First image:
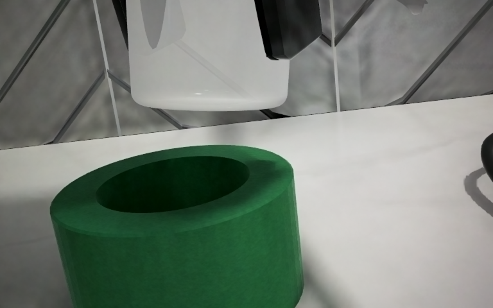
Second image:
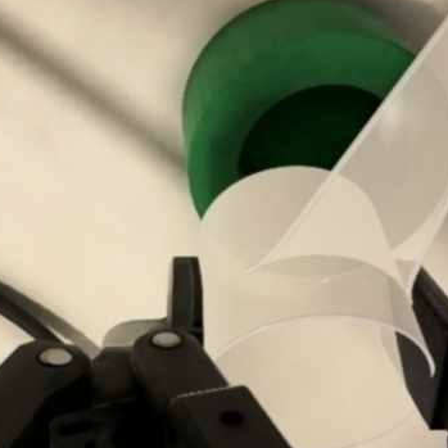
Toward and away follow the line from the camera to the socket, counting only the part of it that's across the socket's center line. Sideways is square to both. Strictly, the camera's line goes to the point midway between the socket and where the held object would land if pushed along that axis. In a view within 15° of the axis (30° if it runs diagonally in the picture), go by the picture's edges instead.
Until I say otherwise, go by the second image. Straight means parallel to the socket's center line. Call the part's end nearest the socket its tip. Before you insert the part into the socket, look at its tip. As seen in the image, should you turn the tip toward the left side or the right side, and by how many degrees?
The left side, 6 degrees
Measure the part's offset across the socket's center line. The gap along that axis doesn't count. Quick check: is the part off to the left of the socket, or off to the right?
It's off to the left.
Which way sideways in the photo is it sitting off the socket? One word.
left
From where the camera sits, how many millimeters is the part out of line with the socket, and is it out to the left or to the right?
15 mm, to the left
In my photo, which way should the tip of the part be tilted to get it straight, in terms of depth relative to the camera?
Away from the camera
